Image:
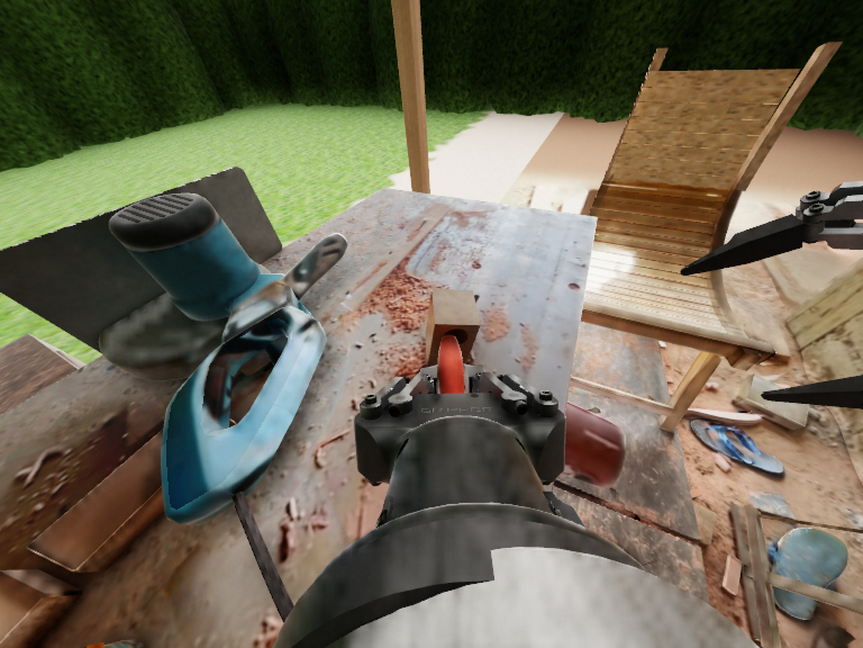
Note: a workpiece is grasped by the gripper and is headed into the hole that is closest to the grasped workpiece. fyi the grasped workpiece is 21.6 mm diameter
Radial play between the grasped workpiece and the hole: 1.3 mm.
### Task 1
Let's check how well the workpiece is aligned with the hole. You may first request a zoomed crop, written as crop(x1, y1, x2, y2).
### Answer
crop(390, 300, 510, 420)
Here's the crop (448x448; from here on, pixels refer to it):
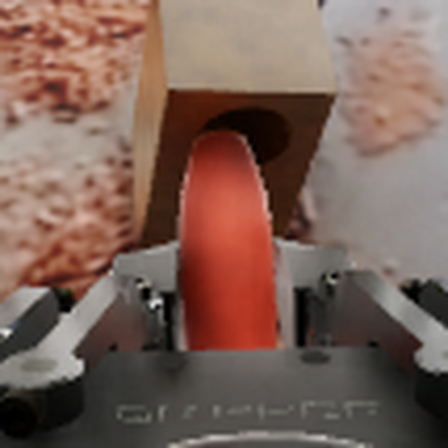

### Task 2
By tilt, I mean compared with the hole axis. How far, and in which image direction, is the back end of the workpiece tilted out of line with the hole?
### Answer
4° to the left

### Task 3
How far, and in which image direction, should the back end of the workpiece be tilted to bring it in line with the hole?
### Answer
4° to the right

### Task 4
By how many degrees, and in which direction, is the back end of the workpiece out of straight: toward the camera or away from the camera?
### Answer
5°, away from the camera
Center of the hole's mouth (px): [244, 138]
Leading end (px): [220, 145]
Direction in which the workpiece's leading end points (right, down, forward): [-0.01, -0.81, 0.58]
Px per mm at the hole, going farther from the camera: 2.5
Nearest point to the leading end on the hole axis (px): [245, 142]
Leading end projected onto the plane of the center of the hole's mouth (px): [219, 141]
